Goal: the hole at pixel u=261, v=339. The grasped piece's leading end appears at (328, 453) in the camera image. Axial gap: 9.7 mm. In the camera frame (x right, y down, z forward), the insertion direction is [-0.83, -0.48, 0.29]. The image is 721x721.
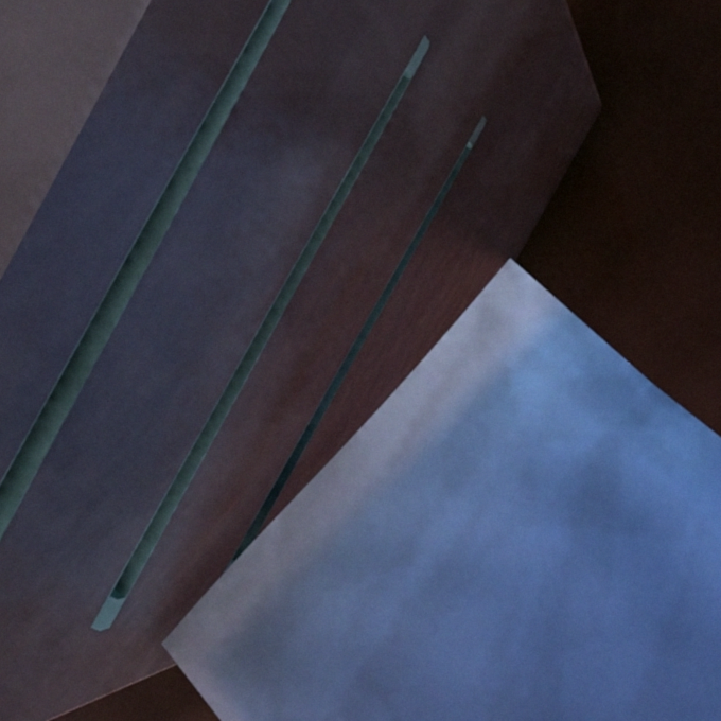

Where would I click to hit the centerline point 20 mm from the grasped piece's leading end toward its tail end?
(428, 566)
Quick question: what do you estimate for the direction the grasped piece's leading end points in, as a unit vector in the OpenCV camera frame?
[-0.65, -0.67, 0.35]
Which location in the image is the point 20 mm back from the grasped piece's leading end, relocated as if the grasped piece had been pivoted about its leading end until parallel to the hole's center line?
(455, 534)
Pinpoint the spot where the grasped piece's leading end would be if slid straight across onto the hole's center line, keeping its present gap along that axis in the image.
(325, 379)
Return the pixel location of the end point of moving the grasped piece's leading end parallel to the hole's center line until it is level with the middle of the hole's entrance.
(270, 416)
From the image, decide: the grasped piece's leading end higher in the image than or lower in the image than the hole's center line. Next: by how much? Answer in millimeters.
7.6 mm lower
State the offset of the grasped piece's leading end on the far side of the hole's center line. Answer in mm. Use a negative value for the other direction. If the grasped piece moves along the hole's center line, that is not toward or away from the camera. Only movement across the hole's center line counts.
17.6
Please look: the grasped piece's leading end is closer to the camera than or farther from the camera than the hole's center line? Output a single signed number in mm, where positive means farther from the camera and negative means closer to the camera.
17.6
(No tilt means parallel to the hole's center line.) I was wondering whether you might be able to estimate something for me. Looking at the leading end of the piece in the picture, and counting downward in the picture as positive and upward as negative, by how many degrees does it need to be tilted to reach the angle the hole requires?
+15°
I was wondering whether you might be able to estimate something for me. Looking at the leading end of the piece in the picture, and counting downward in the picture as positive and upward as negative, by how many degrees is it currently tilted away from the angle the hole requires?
-15°
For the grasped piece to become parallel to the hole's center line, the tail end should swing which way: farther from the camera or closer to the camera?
Farther
